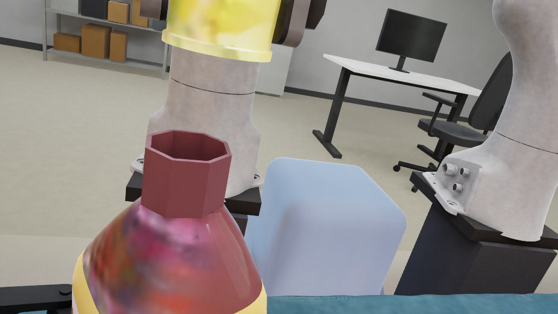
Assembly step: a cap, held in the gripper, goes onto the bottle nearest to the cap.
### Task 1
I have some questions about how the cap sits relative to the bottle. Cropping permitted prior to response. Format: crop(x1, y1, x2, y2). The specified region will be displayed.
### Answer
crop(70, 0, 320, 250)
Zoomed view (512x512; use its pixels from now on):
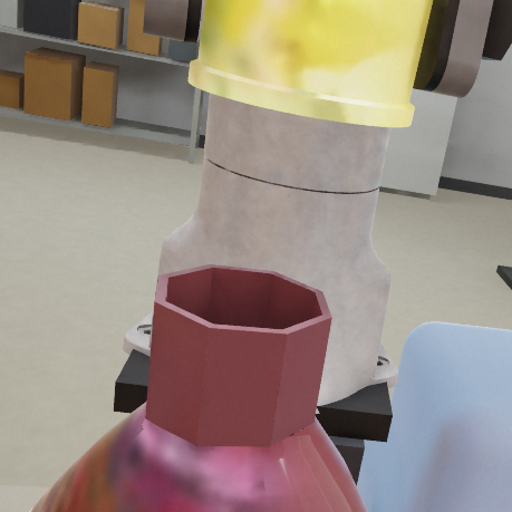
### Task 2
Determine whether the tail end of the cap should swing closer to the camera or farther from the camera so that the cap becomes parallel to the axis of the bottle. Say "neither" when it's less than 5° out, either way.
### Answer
neither
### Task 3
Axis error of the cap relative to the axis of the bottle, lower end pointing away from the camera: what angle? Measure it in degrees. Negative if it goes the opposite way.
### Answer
-1
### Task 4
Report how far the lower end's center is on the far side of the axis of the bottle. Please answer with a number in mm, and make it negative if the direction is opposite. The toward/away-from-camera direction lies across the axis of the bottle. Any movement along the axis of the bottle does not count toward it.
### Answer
7.4
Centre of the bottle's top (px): (244, 295)
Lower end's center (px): (302, 105)
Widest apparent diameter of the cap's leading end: 226 px
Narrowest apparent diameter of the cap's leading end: 26 px
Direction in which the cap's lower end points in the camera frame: [-0.22, 0.91, 0.35]
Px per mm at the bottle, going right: 6.6
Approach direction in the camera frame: [-0.21, 0.91, 0.36]
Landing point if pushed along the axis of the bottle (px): (276, 283)
